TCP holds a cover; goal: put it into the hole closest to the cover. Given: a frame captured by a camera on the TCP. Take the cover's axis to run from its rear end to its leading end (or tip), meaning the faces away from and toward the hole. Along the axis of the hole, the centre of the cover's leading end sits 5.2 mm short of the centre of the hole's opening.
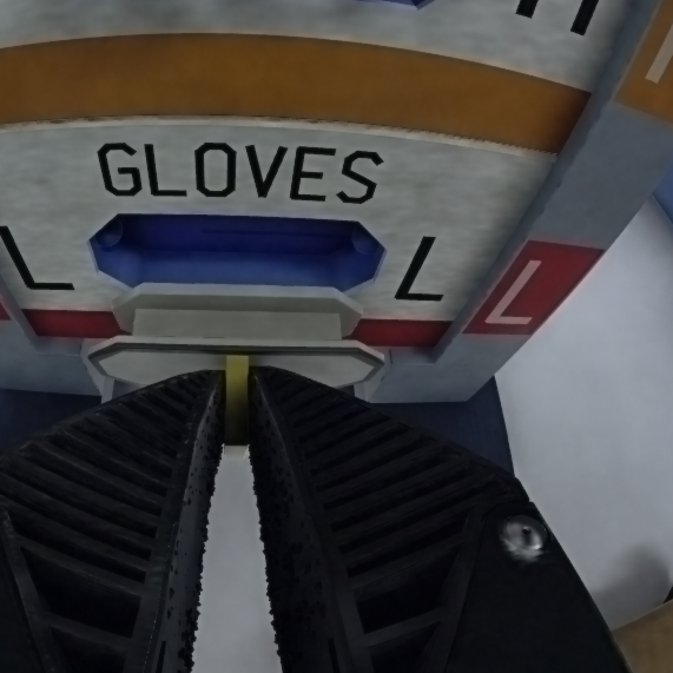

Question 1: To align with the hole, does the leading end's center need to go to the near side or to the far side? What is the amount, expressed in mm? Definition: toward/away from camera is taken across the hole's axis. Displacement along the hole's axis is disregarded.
near side, 9.9 mm
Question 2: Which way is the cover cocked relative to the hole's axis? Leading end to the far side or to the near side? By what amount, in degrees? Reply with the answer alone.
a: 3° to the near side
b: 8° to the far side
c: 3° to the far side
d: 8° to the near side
d
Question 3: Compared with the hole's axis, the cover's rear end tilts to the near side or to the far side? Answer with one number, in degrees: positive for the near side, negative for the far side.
-8
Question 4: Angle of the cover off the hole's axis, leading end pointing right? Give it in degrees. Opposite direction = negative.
0
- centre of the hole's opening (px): (235, 261)
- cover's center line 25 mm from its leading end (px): (235, 433)
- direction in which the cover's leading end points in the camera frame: [0.01, -0.91, 0.42]
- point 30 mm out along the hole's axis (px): (232, 406)
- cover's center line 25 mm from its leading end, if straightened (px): (235, 428)
